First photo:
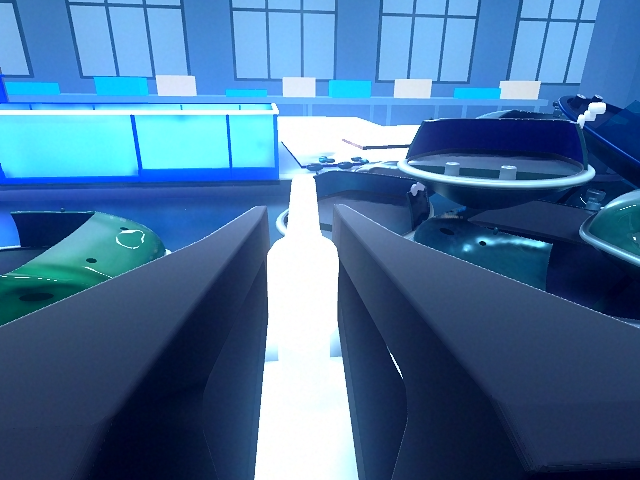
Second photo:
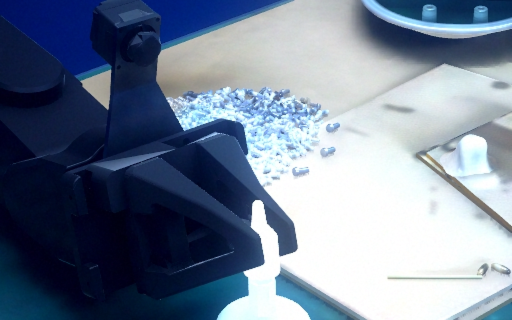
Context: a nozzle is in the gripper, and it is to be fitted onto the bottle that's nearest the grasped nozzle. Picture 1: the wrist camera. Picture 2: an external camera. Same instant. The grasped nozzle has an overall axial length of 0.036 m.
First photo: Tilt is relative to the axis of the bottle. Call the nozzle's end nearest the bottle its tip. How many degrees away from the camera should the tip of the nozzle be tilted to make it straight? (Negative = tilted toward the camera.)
-2°
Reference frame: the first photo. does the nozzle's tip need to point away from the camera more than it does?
no
